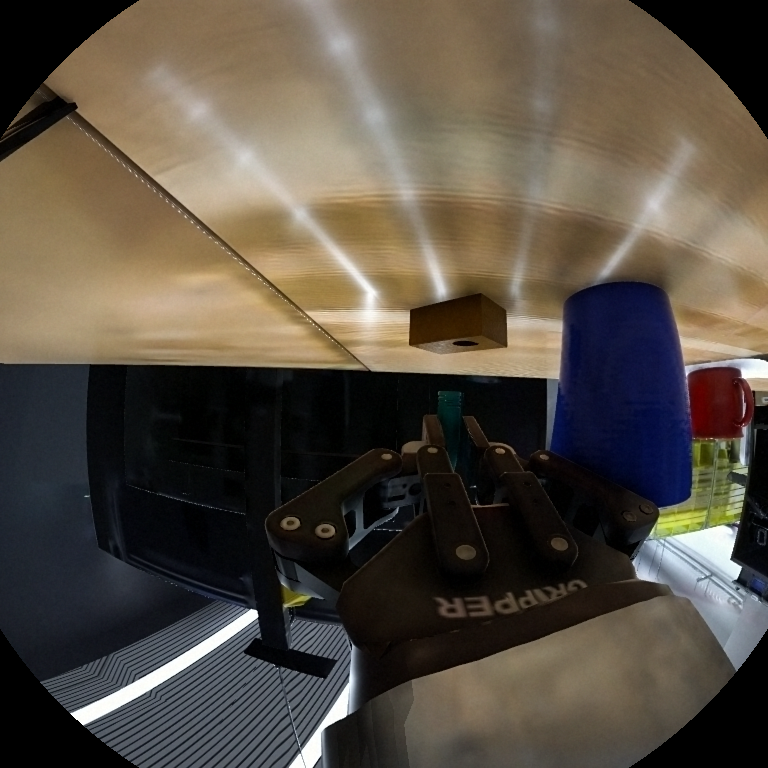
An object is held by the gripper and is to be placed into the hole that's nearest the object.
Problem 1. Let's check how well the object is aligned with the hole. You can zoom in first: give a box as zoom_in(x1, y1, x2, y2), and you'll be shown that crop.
zoom_in(340, 290, 540, 490)
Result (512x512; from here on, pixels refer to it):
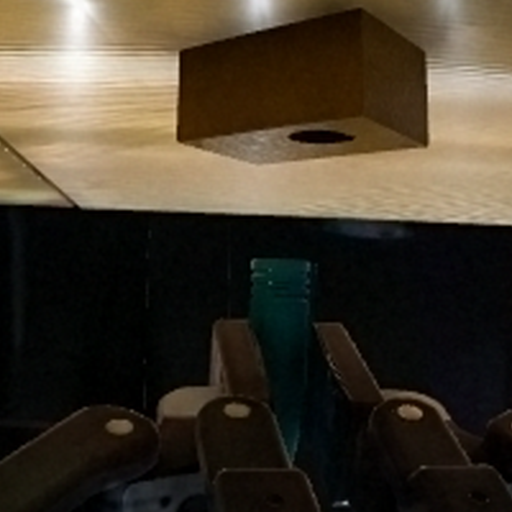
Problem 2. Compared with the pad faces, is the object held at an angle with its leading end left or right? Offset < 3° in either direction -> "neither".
neither
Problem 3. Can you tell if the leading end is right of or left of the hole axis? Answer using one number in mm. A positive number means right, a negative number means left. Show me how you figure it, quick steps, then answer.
Leading end at (284, 259), hole at (321, 137)
Gap along the axis ≈ 25.8 mm
Pushed straight in, it lands at (287, 137)
Its miss has a component of 34.8 px left
Scale that way ≈ 4.71 px/mm
Offset = 34.8 / 4.71 = 7.4 mm
So: -7.4
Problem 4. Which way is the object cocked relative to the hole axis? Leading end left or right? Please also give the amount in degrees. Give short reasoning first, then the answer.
Leading end at (284, 259)
30 mm back along its center line: (276, 403)
If it were straight, that would be at (277, 404)
The difference has a component of 2.1 px left
At about 4.8 px/mm, that's 2.1 / 4.8 = 0.4 mm
Its back end leans asin(0.4 / 30) = 1° that way, so its leading end points right
So: 1° right
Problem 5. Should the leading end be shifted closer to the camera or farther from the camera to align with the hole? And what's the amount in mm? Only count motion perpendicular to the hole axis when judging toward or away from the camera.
Hard to tell from this view: probably between 5.0 mm closer and 5.0 mm farther. A closer look or another angle would help.
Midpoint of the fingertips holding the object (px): (275, 358)
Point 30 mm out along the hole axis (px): (319, 280)
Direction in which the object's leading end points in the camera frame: [0.05, -1.00, 0.03]
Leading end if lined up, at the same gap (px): (319, 260)
